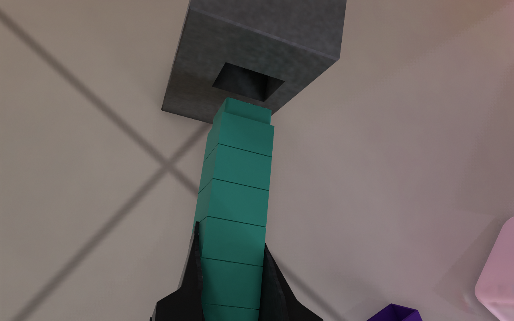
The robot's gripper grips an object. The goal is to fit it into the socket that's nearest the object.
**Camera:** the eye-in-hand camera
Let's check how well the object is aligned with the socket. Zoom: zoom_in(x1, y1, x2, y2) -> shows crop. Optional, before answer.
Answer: zoom_in(70, 0, 360, 290)
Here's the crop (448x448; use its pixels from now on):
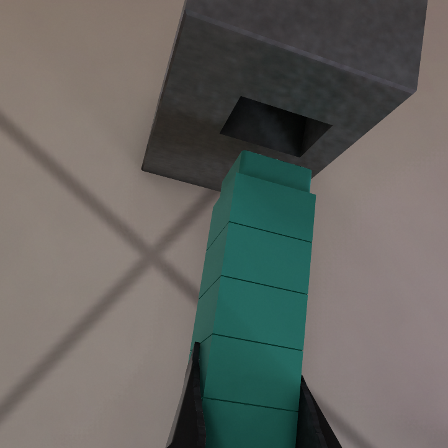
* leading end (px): (265, 175)
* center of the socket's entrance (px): (273, 129)
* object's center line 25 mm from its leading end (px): (254, 264)
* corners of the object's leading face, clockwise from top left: (242, 148), (313, 169), (285, 199), (221, 181)
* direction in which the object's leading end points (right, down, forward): [0.09, -0.91, 0.39]
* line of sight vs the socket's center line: 64°
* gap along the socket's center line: 9 mm
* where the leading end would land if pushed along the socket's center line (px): (271, 145)
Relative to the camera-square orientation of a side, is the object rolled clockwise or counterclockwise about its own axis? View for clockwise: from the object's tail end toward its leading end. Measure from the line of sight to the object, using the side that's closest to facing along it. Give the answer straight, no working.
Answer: clockwise
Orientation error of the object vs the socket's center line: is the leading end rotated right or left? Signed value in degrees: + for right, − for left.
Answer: -3
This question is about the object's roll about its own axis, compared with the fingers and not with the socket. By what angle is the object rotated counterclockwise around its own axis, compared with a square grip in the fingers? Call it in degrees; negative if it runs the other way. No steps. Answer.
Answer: -2
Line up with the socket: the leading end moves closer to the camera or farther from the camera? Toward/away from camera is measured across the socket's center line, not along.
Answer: closer
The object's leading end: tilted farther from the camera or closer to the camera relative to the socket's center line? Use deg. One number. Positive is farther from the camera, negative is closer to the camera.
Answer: 9
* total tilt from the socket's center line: 9°
